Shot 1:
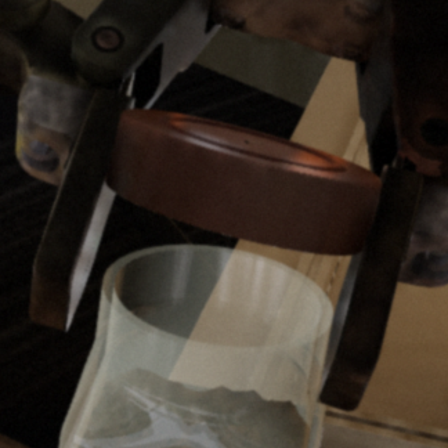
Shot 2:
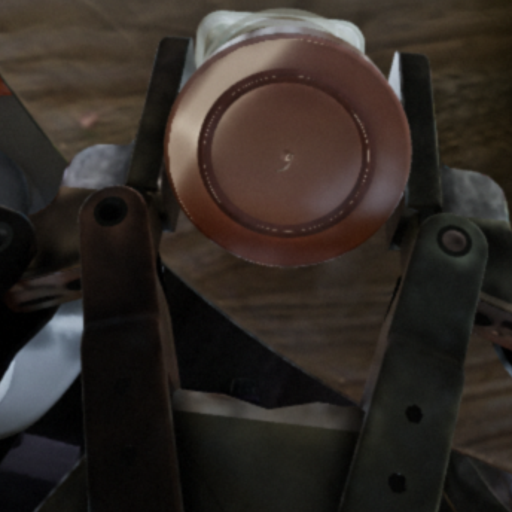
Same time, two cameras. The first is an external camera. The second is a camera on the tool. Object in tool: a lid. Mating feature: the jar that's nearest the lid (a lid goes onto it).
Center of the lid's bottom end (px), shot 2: (287, 136)
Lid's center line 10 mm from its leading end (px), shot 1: (249, 157)
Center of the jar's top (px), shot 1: (218, 295)
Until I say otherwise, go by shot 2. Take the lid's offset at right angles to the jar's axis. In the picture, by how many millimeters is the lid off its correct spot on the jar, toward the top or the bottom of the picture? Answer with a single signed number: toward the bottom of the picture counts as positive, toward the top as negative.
+7.9 mm
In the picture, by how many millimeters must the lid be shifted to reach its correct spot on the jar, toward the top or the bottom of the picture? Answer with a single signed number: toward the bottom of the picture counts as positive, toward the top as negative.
-7.9 mm
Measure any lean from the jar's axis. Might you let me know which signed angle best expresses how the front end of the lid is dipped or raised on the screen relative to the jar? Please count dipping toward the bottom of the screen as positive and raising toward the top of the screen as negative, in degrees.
-14.6°
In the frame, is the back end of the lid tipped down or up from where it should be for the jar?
down
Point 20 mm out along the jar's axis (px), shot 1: (235, 185)
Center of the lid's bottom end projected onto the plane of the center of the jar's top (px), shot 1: (223, 275)
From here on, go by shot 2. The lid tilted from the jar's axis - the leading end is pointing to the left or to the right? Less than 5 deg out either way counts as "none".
Right
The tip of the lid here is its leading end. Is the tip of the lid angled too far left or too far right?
Too far right
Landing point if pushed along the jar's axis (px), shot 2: (282, 134)
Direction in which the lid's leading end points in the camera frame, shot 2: [0.06, -0.22, 0.97]
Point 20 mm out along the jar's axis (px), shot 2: (293, 94)
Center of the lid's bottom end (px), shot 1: (233, 214)
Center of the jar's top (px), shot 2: (284, 97)
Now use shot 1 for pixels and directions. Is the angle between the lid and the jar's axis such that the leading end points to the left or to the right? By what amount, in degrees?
Left, 6.1 deg
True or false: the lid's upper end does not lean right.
false
